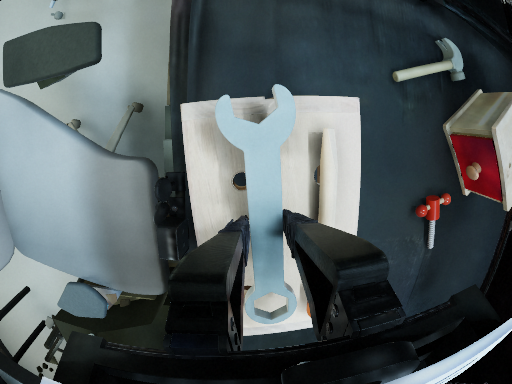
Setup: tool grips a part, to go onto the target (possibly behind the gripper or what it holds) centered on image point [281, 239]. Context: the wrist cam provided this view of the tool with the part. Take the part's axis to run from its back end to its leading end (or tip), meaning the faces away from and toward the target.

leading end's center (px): [266, 222]
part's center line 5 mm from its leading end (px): [267, 225]
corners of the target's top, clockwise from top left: [179, 103], [360, 96], [344, 321], [216, 337]
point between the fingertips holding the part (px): [265, 217]
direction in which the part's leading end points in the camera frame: [-0.05, -0.25, 0.97]
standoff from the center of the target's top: 20.9 mm

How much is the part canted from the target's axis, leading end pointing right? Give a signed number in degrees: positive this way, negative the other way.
+1

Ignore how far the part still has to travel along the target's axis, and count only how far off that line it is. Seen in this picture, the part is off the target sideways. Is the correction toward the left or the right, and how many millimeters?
Toward the right, 5.3 mm

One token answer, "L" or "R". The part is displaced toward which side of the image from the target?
L

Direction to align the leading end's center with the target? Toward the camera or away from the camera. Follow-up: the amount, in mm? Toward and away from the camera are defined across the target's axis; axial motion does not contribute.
away, 26.1 mm

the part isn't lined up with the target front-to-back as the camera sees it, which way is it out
forward, toward the camera
